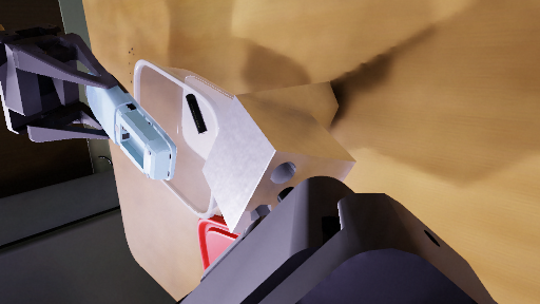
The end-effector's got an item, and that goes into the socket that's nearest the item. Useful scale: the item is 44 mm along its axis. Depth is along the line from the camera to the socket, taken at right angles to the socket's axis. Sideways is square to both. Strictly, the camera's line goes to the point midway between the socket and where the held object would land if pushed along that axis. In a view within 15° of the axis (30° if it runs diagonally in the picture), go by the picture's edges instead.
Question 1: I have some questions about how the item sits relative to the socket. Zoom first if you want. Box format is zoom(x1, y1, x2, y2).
zoom(210, 130, 320, 240)
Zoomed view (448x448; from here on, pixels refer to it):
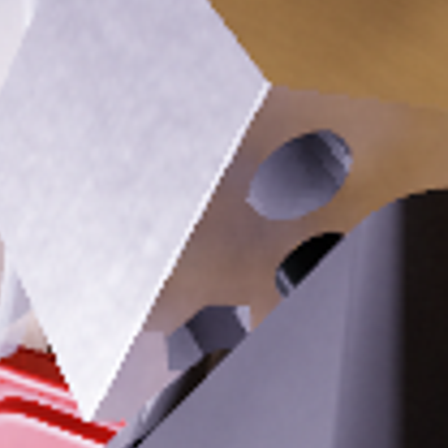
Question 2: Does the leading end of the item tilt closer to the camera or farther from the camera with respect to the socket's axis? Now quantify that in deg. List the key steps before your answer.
If it were straight, the item would be seen about 53° from end-on
It's seen about 60° from end-on
Its back end leans 60 - 53 = 7° farther from the camera, so its leading end points closer to the camera
Answer: 7° closer
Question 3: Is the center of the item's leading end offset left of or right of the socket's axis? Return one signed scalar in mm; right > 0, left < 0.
-4.5
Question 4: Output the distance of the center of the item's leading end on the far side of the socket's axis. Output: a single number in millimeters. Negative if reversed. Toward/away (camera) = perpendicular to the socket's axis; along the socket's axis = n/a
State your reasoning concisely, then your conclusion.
Leading end at [306, 252], socket at [301, 177]
Gap along the axis ≈ 4.3 mm
Pushed straight in, it lands at [289, 228]
Its miss has a component of 35.0 px farther from the camera
Scale that way ≈ 5.4 px/mm
Offset = 35.0 / 5.4 = 6.5 mm
Answer: 6.5
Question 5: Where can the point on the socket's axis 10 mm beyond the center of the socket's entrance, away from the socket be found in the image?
[342, 235]
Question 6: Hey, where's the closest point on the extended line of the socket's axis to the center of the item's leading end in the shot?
[318, 201]
